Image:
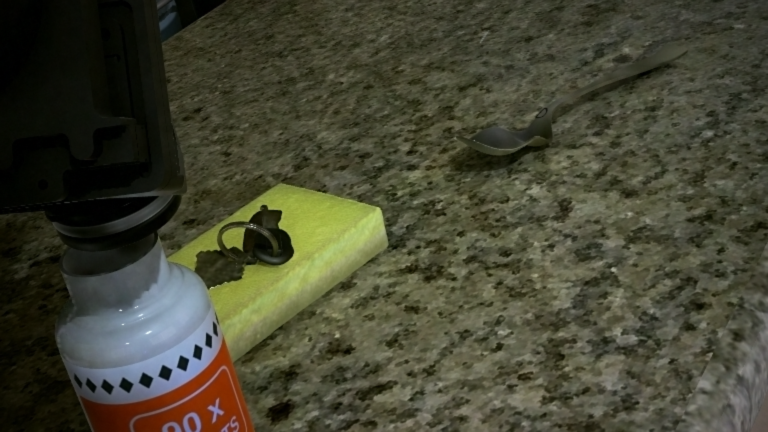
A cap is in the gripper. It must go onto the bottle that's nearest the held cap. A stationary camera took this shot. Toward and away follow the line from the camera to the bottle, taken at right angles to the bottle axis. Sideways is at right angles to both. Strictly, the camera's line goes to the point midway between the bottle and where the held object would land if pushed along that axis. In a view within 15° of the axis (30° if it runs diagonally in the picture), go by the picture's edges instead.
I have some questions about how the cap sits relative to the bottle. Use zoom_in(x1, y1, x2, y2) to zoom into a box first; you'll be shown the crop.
zoom_in(20, 110, 280, 370)
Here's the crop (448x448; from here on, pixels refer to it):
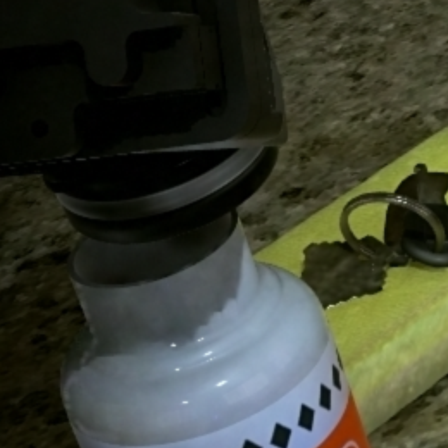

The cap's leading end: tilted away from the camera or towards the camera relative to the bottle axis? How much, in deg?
6° away

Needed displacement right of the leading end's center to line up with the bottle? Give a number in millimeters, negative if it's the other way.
-7.2

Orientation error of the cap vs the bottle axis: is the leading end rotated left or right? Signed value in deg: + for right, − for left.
+2

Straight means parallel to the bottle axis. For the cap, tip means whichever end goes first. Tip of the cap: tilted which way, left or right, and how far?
2° to the right

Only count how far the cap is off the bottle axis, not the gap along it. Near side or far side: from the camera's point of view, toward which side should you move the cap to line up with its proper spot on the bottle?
Near side
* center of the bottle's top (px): [152, 240]
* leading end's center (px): [173, 177]
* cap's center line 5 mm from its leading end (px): [164, 155]
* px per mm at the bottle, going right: 5.7
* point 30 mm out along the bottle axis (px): [98, 93]
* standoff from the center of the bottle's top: 6.7 mm
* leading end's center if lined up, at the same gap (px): [140, 208]
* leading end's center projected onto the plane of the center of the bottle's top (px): [184, 208]
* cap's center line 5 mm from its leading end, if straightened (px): [164, 153]
